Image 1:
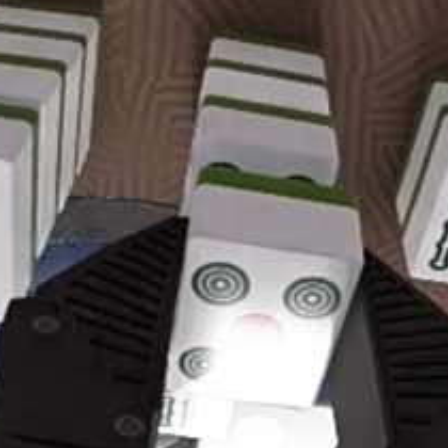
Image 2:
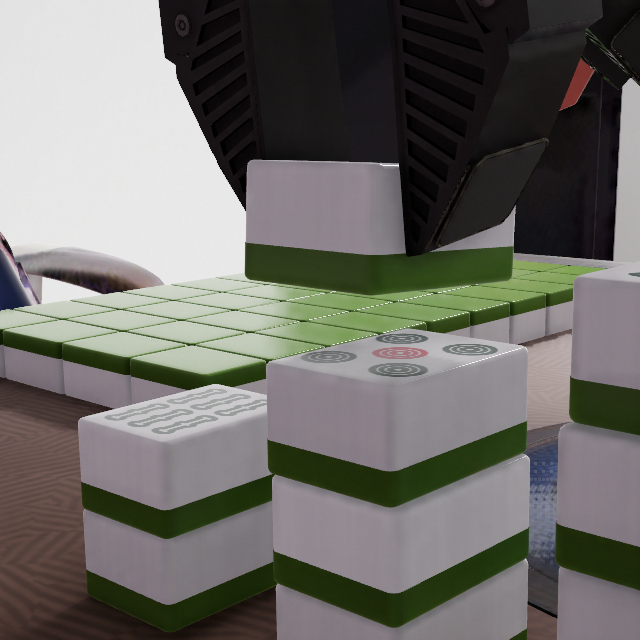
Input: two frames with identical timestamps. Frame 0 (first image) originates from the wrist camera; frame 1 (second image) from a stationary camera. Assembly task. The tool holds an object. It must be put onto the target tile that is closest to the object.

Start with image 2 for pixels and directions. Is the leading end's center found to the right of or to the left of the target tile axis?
Left

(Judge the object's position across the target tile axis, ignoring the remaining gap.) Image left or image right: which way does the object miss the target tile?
Image left

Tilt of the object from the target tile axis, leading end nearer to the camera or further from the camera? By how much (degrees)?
Nearer, 3 degrees

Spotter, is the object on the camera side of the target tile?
Yes

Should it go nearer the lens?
No

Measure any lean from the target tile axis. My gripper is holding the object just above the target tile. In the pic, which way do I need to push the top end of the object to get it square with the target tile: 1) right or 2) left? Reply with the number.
2

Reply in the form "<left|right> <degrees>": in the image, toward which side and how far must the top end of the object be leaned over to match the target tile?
left 2
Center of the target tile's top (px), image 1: (250, 230)
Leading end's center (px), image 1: (260, 259)
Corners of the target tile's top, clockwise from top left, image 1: (195, 134), (341, 160), (298, 313), (170, 292)
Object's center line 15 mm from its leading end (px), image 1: (258, 302)
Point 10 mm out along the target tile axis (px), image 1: (249, 253)
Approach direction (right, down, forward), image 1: [0.04, -0.60, 0.80]
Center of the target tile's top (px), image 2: (400, 352)
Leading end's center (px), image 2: (381, 280)
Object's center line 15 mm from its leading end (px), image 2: (384, 210)
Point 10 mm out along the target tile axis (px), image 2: (399, 307)
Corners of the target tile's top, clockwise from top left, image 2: (260, 361), (406, 326), (533, 345), (391, 387)
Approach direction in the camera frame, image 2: [0.02, 0.98, 0.18]
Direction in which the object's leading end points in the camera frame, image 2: [-0.03, 0.99, 0.14]
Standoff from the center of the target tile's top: 16.0 mm
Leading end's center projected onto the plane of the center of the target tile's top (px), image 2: (381, 353)
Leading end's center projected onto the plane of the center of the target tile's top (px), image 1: (262, 221)

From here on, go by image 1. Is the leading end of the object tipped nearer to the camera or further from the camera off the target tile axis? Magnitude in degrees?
Nearer, 3 degrees

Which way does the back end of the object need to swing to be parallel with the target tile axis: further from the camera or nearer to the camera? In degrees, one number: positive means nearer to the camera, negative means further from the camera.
3
